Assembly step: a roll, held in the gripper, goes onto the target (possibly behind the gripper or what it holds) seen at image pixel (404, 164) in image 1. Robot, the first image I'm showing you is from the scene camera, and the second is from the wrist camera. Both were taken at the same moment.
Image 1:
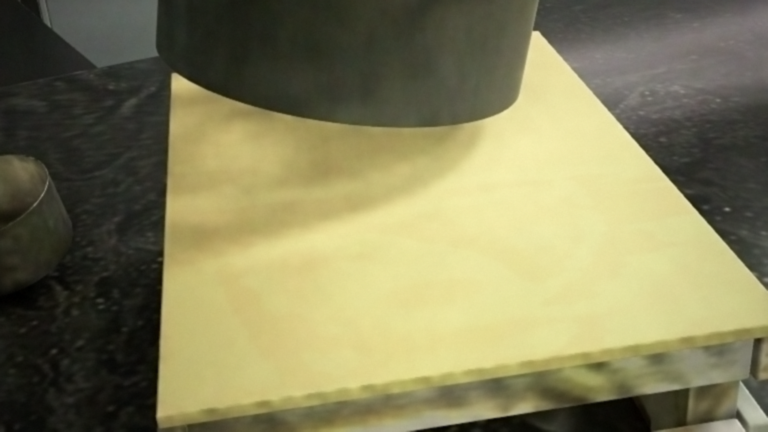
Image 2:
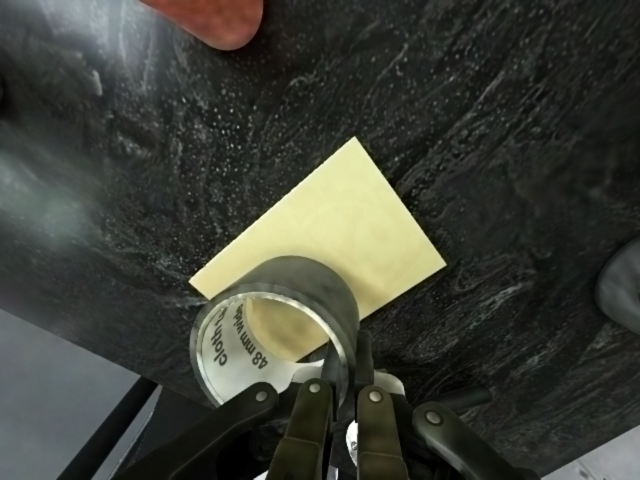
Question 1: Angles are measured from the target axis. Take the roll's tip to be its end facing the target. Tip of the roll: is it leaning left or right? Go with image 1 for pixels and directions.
Left.
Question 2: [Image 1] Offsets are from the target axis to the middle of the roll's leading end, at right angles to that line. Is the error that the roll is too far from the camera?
Yes
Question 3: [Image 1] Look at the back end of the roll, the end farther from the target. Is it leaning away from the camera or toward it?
Away
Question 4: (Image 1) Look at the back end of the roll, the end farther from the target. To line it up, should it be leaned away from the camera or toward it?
Toward it
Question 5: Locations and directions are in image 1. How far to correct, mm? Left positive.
-13.1 mm
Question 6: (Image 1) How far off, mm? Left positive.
13.1 mm
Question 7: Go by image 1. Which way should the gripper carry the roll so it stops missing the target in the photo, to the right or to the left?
It should carry it to the right.
